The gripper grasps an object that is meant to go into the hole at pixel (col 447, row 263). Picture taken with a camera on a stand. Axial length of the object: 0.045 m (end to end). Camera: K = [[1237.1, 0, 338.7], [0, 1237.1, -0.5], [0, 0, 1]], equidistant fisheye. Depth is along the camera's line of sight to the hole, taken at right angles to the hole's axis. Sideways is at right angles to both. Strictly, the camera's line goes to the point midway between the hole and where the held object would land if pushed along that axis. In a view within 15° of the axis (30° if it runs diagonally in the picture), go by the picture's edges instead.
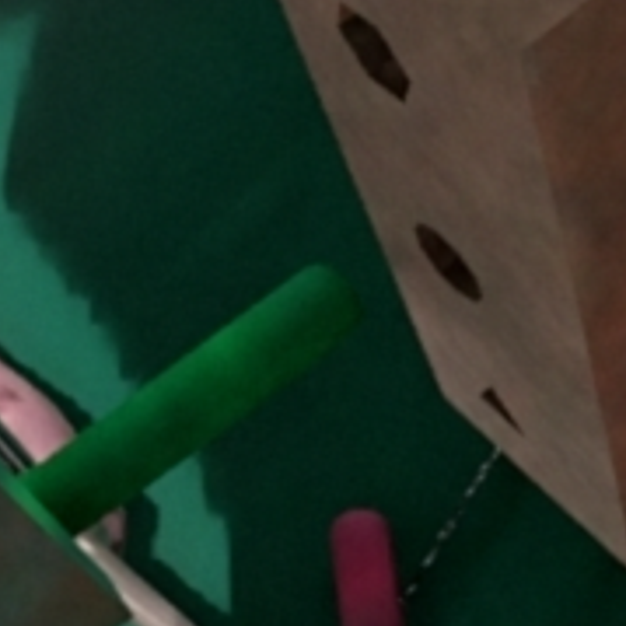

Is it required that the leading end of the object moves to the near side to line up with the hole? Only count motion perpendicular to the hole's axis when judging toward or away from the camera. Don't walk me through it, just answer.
yes
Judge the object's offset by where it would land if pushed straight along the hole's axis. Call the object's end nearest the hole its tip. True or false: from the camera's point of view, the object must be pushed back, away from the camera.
False
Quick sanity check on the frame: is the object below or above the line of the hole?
Above
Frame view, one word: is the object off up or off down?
up
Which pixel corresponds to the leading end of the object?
(347, 287)
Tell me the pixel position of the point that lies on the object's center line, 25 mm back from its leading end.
(68, 492)
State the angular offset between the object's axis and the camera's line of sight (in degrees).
78.5 degrees
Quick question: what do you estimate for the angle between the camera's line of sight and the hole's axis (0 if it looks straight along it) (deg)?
75.5 degrees
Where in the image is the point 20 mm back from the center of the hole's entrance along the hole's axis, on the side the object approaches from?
(207, 450)
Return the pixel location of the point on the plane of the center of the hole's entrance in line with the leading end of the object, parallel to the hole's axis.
(395, 249)
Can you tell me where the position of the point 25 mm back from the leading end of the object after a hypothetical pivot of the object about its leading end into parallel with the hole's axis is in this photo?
(71, 494)
